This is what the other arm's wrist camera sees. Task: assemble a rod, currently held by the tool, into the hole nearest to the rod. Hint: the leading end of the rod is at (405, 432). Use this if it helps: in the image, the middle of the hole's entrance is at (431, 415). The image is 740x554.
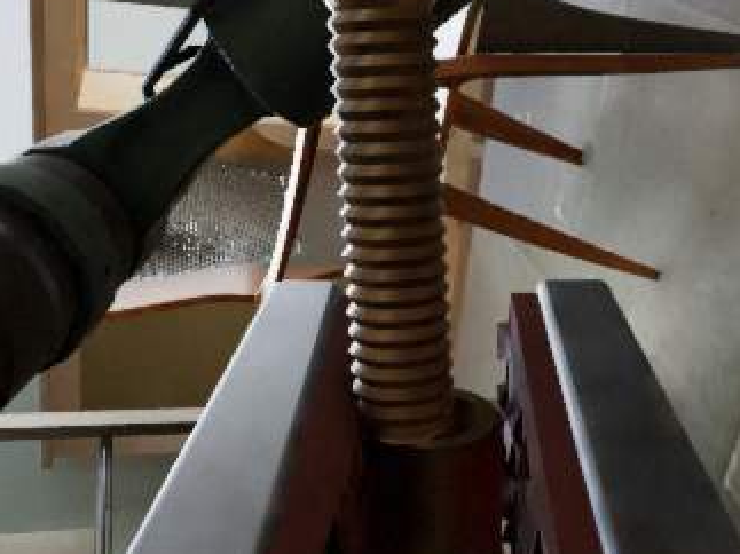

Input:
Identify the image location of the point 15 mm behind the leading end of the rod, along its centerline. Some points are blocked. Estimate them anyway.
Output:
(392, 194)

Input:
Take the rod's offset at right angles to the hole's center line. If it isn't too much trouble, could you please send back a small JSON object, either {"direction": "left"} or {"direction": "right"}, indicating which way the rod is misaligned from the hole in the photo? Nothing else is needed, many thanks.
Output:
{"direction": "left"}

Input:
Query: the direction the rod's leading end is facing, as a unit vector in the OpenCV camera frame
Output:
[0.05, 0.97, 0.22]

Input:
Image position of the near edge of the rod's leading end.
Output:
(405, 451)

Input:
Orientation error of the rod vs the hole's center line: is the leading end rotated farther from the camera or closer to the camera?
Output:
closer

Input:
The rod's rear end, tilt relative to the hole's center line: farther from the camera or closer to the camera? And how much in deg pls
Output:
8 deg farther

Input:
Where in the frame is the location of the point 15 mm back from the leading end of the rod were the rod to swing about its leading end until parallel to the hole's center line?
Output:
(400, 201)

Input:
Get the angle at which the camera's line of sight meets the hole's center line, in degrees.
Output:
62

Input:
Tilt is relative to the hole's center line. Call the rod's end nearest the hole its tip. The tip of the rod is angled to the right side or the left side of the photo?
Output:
It is angled to the right side.

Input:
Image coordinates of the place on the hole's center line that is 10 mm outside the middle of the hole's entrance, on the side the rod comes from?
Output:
(430, 276)

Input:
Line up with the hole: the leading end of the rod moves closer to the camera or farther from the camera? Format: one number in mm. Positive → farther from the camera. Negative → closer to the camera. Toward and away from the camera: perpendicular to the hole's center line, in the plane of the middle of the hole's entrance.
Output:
4.4

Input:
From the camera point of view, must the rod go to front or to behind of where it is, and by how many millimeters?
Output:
To behind, 4.4 mm

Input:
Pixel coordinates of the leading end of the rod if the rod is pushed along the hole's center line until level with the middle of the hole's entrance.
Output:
(406, 448)

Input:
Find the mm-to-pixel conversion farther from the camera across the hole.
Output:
7.1

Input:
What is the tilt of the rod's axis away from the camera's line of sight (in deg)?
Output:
69
